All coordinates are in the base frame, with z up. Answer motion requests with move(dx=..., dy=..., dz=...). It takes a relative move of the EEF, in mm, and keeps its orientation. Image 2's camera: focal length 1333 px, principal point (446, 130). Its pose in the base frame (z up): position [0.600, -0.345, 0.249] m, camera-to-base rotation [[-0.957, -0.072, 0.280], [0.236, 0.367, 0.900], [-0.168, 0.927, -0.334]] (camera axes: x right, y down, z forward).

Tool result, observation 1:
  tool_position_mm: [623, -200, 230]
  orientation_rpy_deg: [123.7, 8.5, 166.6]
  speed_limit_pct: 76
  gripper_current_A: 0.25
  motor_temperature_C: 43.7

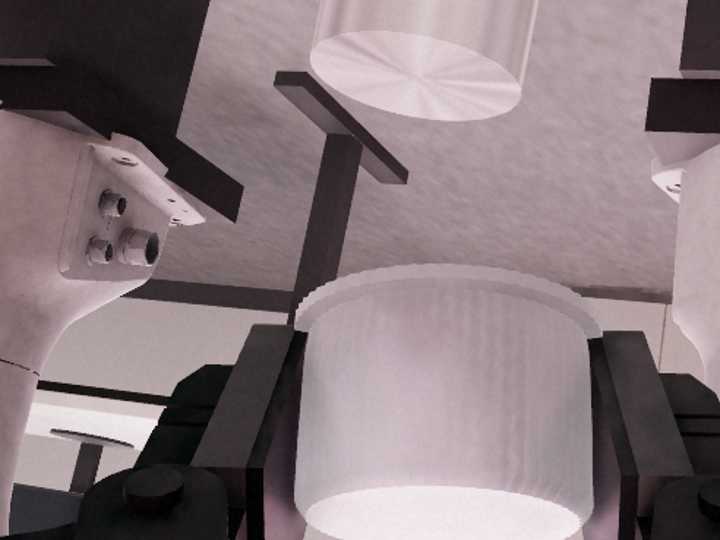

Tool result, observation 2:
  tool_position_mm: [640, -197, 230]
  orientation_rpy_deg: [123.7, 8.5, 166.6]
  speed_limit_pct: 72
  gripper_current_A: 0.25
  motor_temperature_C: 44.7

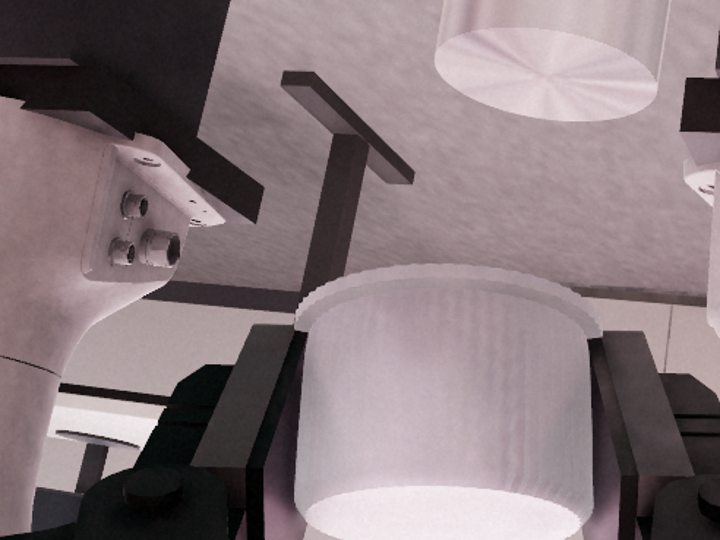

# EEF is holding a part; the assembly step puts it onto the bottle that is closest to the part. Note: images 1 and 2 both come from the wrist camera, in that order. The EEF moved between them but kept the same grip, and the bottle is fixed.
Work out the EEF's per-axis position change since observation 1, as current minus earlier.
[17, 3, 0]
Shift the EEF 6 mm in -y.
move(dx=0, dy=-6, dz=0)
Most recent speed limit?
72%
